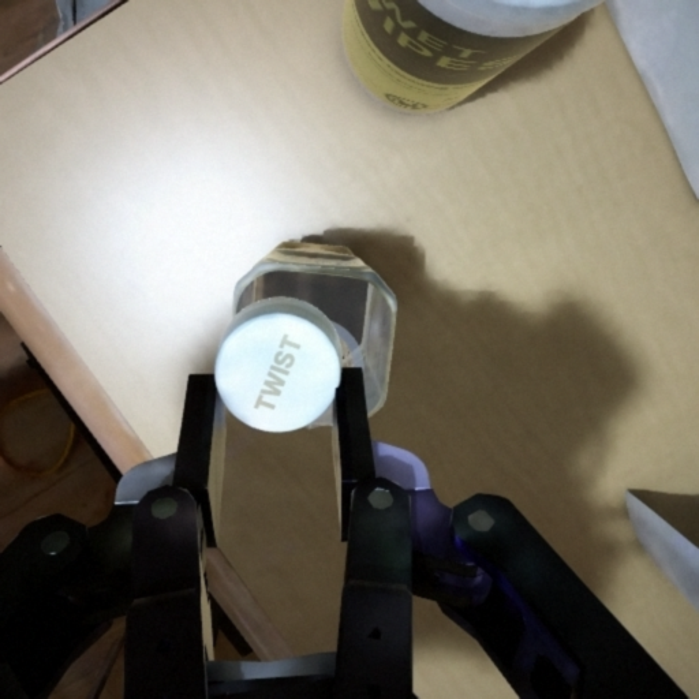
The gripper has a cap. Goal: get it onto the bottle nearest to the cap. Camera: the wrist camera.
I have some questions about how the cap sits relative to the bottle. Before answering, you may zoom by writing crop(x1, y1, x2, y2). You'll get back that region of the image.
crop(150, 260, 410, 520)
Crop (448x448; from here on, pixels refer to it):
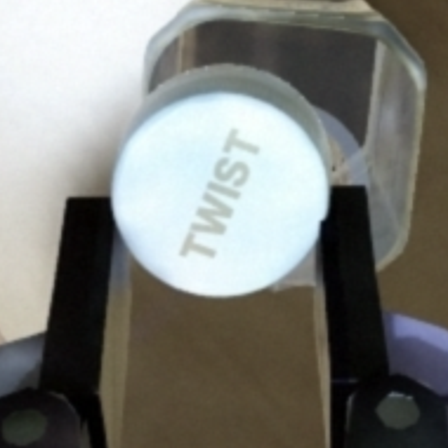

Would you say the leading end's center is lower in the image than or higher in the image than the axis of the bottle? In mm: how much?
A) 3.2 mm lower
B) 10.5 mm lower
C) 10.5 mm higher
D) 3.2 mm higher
C

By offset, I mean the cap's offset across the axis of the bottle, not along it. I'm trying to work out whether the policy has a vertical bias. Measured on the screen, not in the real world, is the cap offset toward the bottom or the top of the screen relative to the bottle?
Top

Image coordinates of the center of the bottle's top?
(279, 214)

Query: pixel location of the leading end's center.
(226, 165)

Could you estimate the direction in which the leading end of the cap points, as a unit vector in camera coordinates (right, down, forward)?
[-0.05, -0.20, 0.98]

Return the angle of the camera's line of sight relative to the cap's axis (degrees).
12

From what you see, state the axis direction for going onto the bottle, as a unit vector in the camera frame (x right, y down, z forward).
[-0.06, -0.20, 0.98]

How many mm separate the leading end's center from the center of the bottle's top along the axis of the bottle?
Unclear from nearly end-on: probably 0 to 21 mm. A look from the side would help.

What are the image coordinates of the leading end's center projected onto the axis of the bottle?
(279, 230)

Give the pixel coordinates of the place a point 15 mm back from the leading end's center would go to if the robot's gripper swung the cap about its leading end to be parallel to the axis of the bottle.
(222, 187)

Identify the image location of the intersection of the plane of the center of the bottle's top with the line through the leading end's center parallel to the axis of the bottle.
(228, 152)
